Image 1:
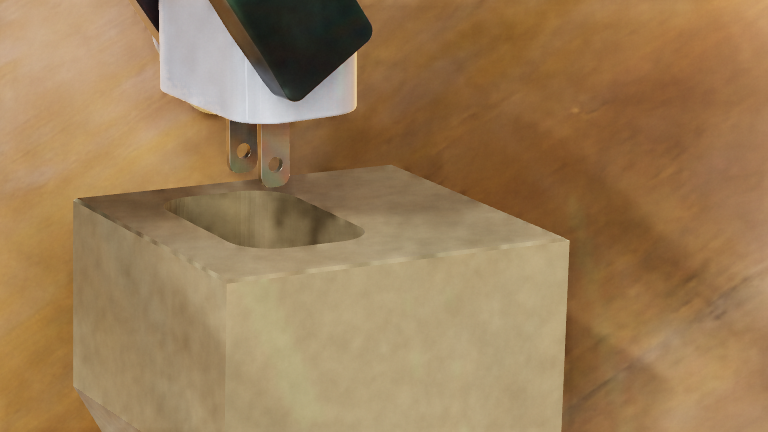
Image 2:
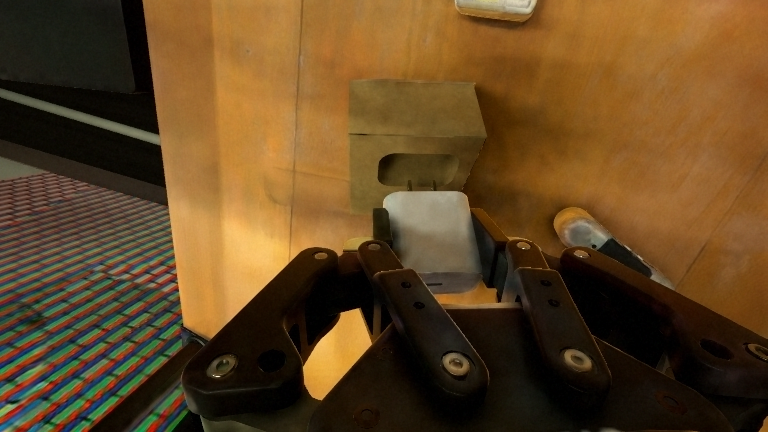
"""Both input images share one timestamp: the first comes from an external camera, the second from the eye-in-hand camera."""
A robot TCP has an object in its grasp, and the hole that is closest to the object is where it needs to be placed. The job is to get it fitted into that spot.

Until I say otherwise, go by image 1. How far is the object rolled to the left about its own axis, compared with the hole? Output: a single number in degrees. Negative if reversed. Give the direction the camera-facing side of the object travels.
-2
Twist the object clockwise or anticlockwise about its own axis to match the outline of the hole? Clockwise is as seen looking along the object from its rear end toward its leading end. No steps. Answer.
clockwise
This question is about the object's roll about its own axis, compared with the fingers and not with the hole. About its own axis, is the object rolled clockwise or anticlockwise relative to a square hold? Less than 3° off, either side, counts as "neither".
neither
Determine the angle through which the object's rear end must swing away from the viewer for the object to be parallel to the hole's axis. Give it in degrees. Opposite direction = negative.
1
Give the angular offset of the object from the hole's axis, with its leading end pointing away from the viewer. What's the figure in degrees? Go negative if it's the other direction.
1
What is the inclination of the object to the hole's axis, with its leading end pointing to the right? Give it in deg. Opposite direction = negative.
1
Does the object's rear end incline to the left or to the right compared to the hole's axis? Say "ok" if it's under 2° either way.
ok
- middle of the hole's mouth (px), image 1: [262, 218]
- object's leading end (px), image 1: [258, 179]
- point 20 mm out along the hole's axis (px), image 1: [264, 118]
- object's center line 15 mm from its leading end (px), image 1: [257, 104]
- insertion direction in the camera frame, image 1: [-0.03, 0.97, 0.25]
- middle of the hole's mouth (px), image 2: [417, 171]
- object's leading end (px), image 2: [420, 181]
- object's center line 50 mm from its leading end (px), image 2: [431, 268]
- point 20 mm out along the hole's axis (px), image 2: [420, 201]
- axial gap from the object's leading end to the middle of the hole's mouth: 7.8 mm
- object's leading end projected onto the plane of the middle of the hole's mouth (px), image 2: [419, 170]
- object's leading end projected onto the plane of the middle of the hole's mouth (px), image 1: [257, 217]
